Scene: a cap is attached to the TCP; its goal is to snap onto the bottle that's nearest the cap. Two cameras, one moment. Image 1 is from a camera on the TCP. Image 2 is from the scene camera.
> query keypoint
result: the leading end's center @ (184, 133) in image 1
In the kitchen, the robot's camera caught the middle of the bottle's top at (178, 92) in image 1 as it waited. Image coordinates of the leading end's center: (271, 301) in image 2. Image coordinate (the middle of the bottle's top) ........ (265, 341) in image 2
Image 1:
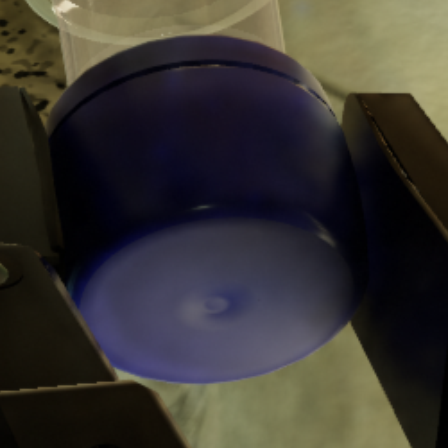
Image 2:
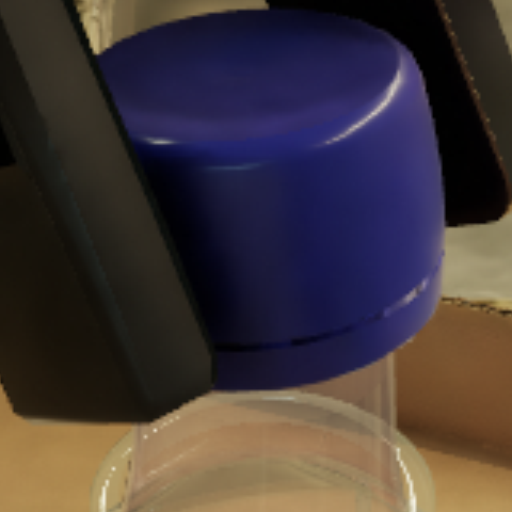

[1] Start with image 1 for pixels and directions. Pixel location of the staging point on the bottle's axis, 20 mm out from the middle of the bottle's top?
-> (205, 260)
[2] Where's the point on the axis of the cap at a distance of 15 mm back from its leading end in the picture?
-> (205, 248)
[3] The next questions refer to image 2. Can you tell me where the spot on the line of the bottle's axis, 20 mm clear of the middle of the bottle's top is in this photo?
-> (265, 147)
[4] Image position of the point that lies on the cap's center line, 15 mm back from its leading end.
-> (251, 145)
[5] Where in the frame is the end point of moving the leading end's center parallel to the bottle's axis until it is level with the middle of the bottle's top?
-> (271, 344)
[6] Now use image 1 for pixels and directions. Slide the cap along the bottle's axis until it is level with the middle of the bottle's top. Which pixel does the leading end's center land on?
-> (178, 96)
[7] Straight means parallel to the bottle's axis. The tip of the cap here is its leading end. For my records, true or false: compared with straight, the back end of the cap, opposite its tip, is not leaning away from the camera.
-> True
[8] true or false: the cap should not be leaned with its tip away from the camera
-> true
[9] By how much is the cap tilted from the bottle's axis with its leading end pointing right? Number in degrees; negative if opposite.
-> -1
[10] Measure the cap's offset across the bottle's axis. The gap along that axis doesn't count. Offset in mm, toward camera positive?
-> -0.7 mm
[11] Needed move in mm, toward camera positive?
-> 0.7 mm
